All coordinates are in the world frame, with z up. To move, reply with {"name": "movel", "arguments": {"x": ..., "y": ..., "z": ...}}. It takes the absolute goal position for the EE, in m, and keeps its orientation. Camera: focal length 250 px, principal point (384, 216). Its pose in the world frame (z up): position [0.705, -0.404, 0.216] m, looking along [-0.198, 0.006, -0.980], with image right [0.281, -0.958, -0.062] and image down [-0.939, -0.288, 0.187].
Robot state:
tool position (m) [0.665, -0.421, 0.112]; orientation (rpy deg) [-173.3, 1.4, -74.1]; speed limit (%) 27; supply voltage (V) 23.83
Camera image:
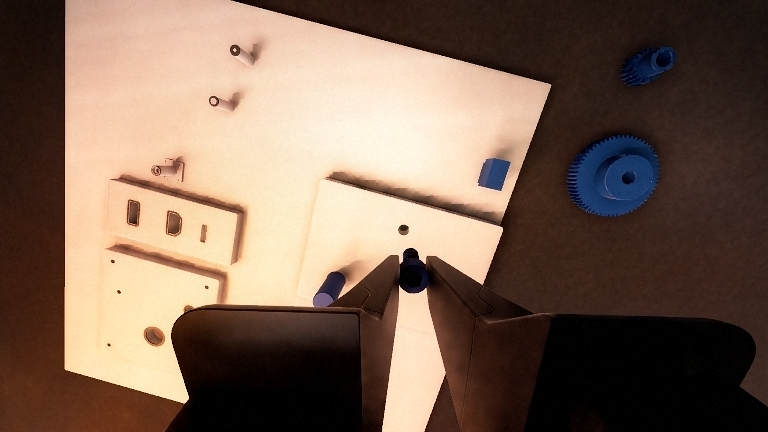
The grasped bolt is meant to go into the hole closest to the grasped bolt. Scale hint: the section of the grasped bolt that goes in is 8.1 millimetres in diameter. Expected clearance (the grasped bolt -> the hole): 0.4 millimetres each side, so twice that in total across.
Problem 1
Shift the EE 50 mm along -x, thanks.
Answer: {"name": "movel", "arguments": {"x": 0.615, "y": -0.421, "z": 0.112}}
